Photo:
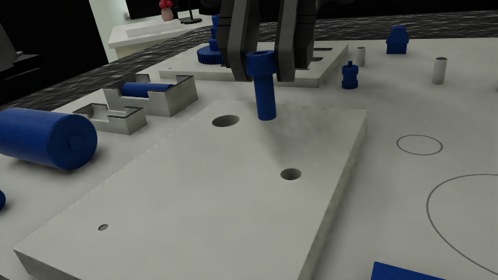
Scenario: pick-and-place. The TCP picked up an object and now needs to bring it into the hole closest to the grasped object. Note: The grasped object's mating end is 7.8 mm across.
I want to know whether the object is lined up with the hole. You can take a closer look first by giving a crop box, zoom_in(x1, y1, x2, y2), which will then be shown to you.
zoom_in(170, 60, 360, 250)
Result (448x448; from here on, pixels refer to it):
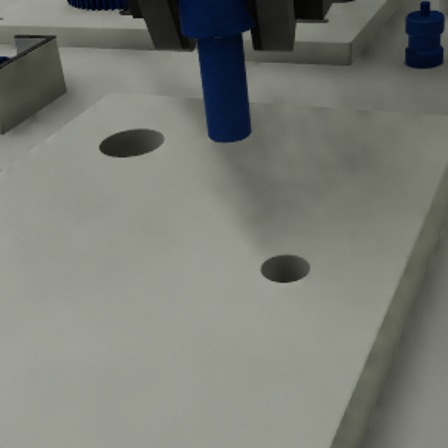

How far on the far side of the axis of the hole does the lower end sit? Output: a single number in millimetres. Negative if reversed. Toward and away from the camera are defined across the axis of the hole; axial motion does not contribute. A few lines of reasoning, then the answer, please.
Lower end at (230, 135), hole at (285, 267)
Gap along the axis ≈ 24.8 mm
Pushed straight in, it lands at (242, 253)
Its miss has a component of 17.7 px to the far side
Scale that way ≈ 2.95 px/mm
Offset = 17.7 / 2.95 = 6.0 mm
Answer: 6.0

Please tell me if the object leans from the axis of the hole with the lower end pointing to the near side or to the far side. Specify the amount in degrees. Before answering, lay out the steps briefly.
If it were straight, the object would be seen about 66° from end-on
It's seen about 71° from end-on
Its tail end leans 71 - 66 = 5° to the far side, so its lower end points to the near side
Answer: near side, 5°
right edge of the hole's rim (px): (309, 265)
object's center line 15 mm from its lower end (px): (221, 52)
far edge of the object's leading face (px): (230, 128)
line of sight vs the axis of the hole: 56°
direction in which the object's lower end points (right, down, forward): [0.12, 0.92, 0.38]
